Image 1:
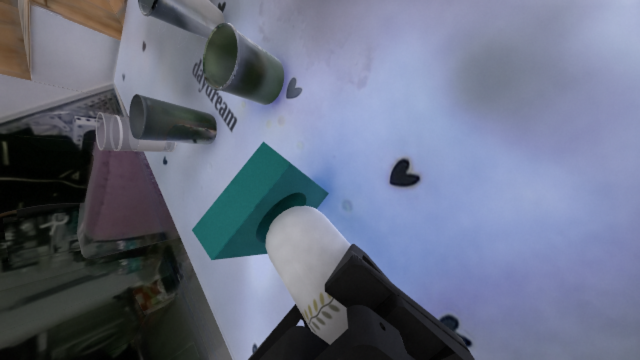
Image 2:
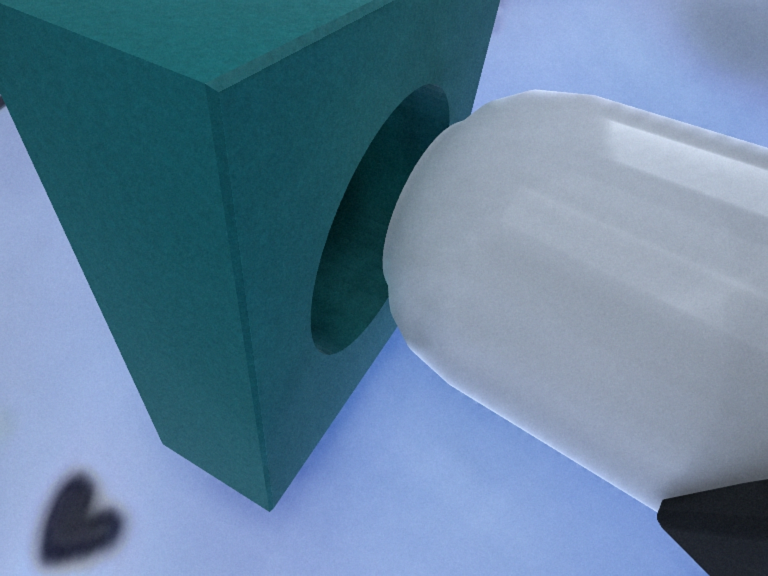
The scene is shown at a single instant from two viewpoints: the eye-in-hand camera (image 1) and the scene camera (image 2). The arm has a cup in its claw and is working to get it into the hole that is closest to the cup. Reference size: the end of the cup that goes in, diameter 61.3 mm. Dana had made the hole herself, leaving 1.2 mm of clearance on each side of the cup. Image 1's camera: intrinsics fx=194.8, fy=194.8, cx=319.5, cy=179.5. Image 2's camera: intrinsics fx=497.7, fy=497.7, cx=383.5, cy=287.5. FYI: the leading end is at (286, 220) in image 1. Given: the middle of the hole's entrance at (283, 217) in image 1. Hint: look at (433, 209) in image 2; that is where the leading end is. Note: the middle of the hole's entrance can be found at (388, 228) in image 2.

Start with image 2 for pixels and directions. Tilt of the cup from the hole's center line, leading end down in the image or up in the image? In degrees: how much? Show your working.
Leading end at (433, 209)
50 mm back along its center line: (669, 317)
If it were straight, that would be at (668, 306)
The difference has a component of 11.0 px down in the image
At about 5.48 px/mm, that's 11.0 / 5.48 = 2.0 mm
Its back end leans asin(2.0 / 50) = 2° that way, so its leading end points up in the image
So: Up, 2 degrees
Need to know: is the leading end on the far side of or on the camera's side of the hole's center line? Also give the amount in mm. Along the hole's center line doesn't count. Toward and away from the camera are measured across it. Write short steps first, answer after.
Image 2: leading end at (433, 209), hole at (388, 228)
Image 1: leading end at (286, 220), hole at (283, 217)
Let g be the gap along the axis, d the offset away from image 2's camera, and s the offset downward in image 2
s ≈ -7.6 mm
In image 2 it looks 7.2 mm out along the axis: 0.96 g + 0.29 d + 0.01 s = 7.2
In image 1 it looks 0.6 mm across the axis (right is positive): 0.91 d - 0.41 s = 0.6
Solving: g = 8.4 mm, d = -2.8 mm
So: Camera's side, 2.8 mm
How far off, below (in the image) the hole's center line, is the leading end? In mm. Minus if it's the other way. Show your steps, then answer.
Leading end at (433, 209), hole at (388, 228)
Gap along the axis ≈ 8.4 mm
Pushed straight in, it lands at (398, 195)
Its miss has a component of 34.3 px up in the image
Scale that way ≈ 4.5 px/mm
Offset = 34.3 / 4.5 = 7.6 mm
So: -7.6
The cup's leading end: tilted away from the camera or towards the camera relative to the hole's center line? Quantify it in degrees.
Away, 7 degrees
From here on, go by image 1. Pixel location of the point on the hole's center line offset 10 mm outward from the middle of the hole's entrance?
(289, 224)
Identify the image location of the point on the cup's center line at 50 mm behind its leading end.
(318, 264)
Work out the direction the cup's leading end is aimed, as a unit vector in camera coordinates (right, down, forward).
[-0.61, -0.64, 0.47]
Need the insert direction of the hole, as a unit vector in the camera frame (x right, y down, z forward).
[-0.71, -0.56, 0.42]
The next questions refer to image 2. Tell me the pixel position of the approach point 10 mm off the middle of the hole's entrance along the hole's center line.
(428, 245)
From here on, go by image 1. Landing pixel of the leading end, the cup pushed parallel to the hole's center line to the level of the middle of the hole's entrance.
(281, 215)
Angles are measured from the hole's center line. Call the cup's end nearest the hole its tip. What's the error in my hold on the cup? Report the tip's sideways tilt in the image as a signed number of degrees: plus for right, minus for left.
8°
